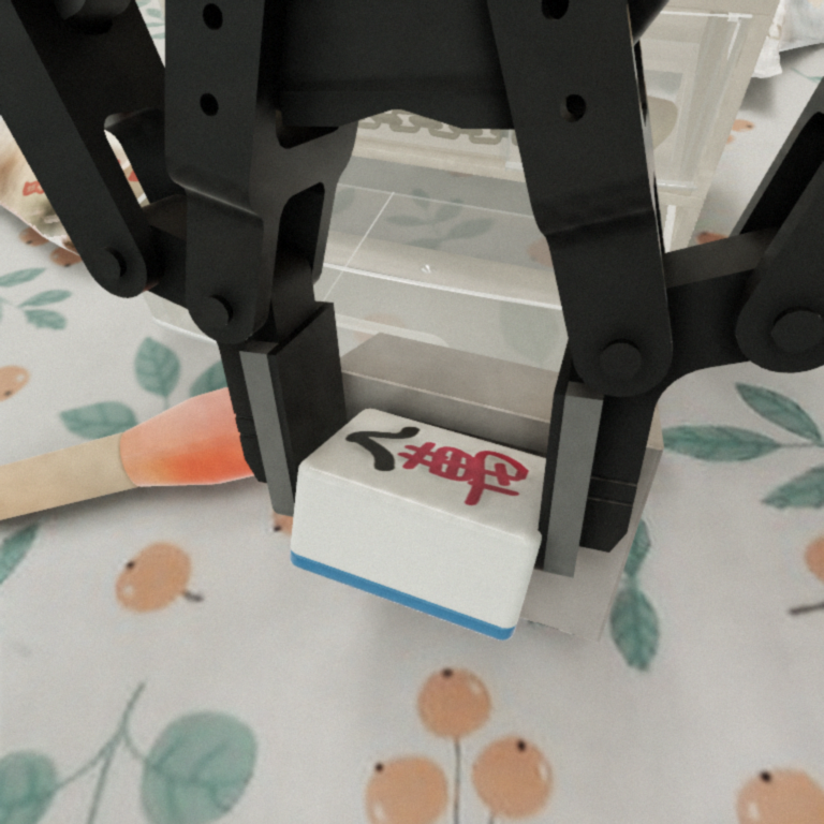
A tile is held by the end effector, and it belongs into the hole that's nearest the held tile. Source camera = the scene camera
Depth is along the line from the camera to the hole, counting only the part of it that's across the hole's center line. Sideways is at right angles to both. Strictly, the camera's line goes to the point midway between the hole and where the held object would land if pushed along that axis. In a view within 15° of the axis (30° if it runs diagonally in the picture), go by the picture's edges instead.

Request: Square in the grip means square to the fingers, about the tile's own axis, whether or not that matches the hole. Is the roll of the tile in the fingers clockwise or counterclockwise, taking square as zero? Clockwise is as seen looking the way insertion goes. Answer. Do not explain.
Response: clockwise

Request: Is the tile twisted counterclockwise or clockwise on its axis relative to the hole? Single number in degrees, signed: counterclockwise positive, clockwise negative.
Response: -1

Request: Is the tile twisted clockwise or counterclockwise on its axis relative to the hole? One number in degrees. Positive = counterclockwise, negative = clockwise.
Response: -1

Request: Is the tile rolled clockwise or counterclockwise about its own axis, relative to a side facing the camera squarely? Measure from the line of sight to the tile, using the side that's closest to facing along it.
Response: counterclockwise

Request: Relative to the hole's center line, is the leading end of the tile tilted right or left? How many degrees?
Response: right, 1°

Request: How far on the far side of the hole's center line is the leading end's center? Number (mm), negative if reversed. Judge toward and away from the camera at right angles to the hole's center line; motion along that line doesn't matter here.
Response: -1.6

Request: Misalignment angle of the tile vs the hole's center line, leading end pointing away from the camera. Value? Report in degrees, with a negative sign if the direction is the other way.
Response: 1

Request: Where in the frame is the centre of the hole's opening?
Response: (450, 477)

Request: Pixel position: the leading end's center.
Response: (450, 475)

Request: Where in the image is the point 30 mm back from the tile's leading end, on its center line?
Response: (405, 548)

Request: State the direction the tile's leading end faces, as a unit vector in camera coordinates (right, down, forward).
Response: [0.31, -0.33, 0.89]

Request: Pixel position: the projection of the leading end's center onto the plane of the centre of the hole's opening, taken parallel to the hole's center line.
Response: (452, 471)

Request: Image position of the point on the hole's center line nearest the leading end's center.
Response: (448, 481)

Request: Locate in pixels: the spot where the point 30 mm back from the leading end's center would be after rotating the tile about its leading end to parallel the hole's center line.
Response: (406, 550)
